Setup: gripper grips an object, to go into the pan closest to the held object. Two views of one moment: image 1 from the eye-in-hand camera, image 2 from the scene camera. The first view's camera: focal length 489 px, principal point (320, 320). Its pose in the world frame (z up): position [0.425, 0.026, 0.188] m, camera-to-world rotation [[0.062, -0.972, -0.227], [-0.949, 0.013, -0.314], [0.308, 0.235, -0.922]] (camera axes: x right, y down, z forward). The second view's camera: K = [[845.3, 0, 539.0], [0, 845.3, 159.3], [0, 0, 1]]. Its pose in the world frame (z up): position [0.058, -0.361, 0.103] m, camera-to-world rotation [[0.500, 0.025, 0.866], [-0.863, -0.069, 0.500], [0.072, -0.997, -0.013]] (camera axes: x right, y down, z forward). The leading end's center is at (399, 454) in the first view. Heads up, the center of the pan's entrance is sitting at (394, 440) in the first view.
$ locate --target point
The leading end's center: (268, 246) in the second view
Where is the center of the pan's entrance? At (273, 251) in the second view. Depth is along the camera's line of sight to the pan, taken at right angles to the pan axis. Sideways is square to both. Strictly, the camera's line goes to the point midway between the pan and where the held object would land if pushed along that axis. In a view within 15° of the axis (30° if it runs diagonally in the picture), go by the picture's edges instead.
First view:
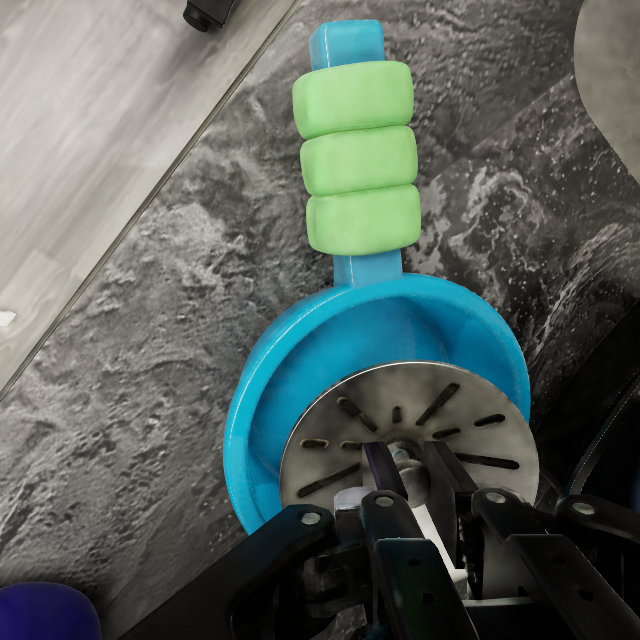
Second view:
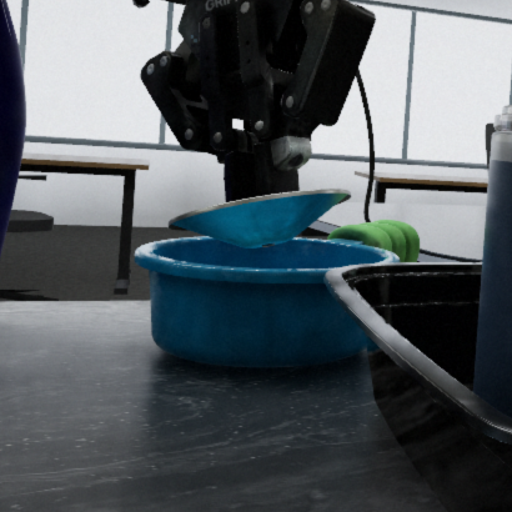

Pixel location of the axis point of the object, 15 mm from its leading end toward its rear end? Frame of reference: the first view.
(406, 478)

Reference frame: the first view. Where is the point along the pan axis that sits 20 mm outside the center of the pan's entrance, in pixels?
(422, 469)

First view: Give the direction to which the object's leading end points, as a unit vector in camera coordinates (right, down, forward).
[-0.01, -0.25, 0.97]

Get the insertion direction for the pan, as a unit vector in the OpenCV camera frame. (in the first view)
[-0.31, -0.23, 0.92]

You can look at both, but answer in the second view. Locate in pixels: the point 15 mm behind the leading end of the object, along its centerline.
(263, 215)

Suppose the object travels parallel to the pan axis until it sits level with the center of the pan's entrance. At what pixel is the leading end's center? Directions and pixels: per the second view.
(268, 252)

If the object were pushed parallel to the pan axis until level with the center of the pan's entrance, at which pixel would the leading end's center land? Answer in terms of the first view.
(395, 451)

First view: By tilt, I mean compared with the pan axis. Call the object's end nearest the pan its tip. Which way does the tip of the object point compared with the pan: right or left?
Right

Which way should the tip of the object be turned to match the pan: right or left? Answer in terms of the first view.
Left

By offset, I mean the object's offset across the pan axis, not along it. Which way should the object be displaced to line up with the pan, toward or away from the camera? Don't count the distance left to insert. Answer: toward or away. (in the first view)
toward

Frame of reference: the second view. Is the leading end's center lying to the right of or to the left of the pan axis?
left

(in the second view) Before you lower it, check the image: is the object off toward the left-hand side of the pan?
Yes

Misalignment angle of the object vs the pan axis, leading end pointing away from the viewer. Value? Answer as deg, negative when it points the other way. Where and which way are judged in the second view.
-12

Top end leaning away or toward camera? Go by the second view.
away
